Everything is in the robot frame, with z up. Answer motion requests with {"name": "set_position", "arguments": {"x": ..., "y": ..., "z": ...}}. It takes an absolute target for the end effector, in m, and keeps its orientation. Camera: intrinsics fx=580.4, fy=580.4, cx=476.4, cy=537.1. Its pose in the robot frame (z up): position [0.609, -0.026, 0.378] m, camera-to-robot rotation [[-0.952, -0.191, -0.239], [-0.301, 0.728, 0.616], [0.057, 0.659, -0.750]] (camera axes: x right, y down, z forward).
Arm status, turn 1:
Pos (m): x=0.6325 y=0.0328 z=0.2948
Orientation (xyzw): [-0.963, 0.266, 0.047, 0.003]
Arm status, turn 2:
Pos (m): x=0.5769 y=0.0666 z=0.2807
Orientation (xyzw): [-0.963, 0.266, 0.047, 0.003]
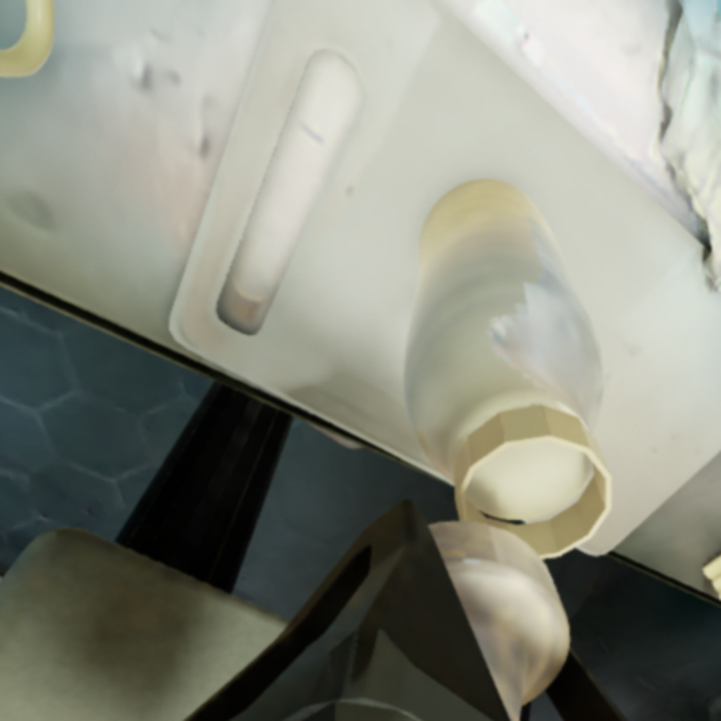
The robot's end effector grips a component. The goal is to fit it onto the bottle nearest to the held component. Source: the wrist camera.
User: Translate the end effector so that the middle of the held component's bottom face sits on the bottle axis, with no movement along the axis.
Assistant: {"name": "set_position", "arguments": {"x": 0.5609, "y": 0.0518, "z": 0.2807}}
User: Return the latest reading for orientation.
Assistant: [-0.963, 0.266, 0.047, 0.003]
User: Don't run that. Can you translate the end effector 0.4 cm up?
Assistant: {"name": "set_position", "arguments": {"x": 0.5769, "y": 0.0666, "z": 0.2847}}
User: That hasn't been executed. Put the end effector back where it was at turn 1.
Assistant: {"name": "set_position", "arguments": {"x": 0.6325, "y": 0.0328, "z": 0.2948}}
